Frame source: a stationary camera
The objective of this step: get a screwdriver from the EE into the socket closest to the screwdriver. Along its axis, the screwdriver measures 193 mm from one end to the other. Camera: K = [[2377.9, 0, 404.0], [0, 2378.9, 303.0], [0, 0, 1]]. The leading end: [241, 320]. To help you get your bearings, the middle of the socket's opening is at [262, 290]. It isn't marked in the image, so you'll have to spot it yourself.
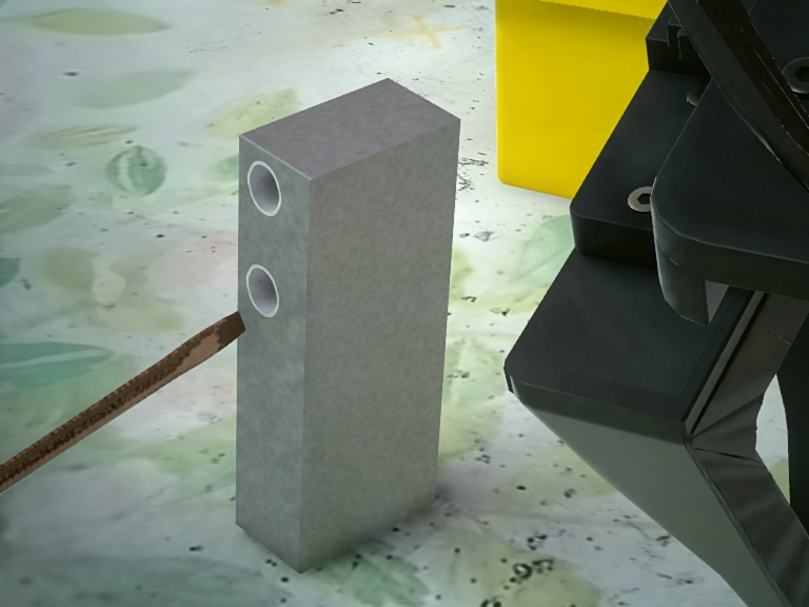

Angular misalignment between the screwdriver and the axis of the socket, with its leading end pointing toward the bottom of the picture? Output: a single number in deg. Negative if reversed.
-8.9

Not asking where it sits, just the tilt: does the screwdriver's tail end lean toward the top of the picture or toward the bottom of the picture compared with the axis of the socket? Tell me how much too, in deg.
down, 8.9°

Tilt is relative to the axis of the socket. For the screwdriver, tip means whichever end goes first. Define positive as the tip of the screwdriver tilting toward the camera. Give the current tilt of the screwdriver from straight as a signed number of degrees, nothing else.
8.4

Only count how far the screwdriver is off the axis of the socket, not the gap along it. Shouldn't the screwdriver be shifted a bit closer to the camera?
Yes

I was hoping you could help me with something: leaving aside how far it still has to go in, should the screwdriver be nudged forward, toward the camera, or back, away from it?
forward

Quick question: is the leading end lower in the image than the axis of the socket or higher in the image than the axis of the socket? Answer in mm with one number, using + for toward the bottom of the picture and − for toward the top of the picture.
4
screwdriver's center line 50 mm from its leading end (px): [60, 440]
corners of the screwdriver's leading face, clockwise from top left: [236, 310], [239, 311], [246, 331], [244, 330]
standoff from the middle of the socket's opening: 4 mm
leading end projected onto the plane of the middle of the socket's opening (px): [254, 315]
